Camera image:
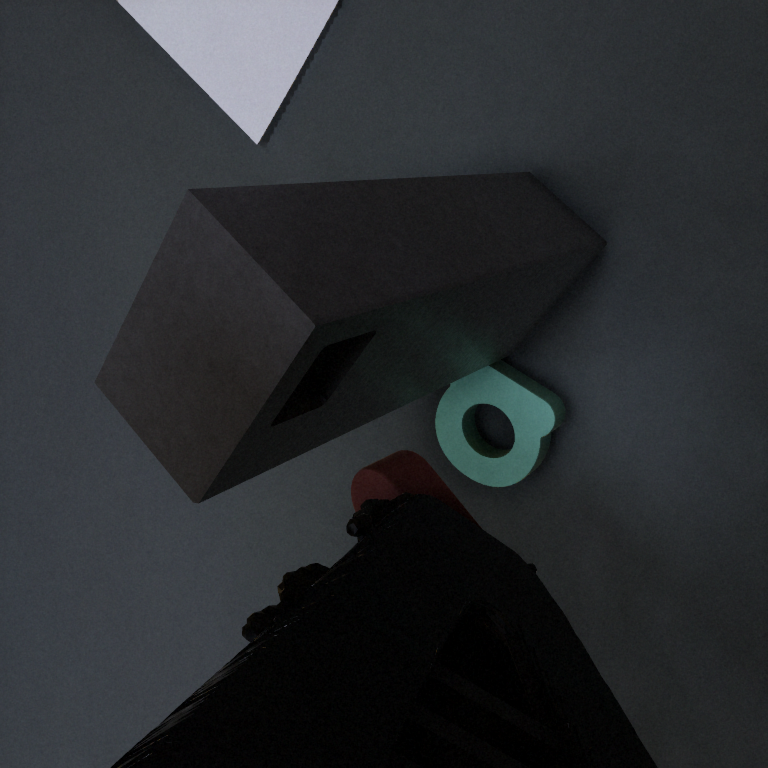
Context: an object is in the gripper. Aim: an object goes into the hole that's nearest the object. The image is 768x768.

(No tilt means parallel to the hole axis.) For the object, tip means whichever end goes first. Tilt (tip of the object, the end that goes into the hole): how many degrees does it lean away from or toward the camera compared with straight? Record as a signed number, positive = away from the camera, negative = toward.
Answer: 6°
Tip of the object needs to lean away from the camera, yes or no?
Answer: No
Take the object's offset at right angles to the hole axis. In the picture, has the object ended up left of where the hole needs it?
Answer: Yes
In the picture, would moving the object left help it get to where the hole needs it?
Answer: No
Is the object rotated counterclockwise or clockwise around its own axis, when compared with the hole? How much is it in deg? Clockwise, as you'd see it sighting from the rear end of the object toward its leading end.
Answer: 14° counterclockwise
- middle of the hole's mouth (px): (323, 378)
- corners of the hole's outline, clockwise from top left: (323, 346), (378, 329), (323, 405), (268, 428)
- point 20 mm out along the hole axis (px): (441, 505)
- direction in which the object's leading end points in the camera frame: [-0.60, -0.72, 0.35]
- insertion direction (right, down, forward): [-0.67, -0.70, 0.25]
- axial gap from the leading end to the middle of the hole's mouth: 11.5 mm
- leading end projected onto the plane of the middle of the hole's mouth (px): (307, 393)
